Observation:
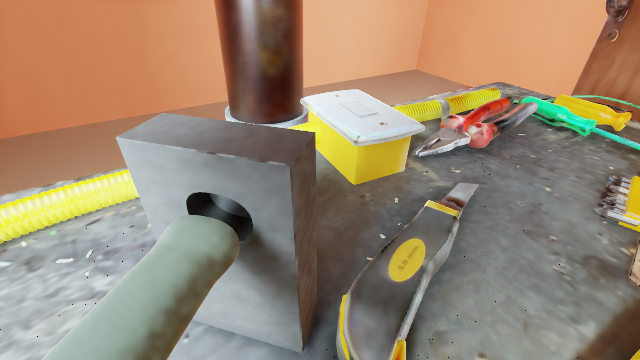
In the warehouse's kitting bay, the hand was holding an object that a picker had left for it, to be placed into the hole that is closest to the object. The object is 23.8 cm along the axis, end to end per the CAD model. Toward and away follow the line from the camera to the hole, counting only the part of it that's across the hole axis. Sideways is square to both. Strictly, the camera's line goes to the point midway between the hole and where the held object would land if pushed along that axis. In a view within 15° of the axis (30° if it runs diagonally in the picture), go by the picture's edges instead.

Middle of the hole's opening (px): (219, 217)
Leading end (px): (209, 235)
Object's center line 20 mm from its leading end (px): (176, 275)
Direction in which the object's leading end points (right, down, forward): [0.20, -0.47, 0.86]
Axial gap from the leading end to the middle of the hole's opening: 9 mm
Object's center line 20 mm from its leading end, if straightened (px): (173, 278)
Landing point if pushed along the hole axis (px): (222, 220)
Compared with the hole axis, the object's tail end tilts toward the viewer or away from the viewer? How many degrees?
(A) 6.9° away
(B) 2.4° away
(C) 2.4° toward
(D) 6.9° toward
D
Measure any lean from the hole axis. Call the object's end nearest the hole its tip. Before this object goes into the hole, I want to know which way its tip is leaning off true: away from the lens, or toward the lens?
Away from the lens
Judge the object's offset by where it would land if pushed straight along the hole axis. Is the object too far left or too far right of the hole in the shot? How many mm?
Right, 2 mm
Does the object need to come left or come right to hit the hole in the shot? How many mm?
Left, 2 mm
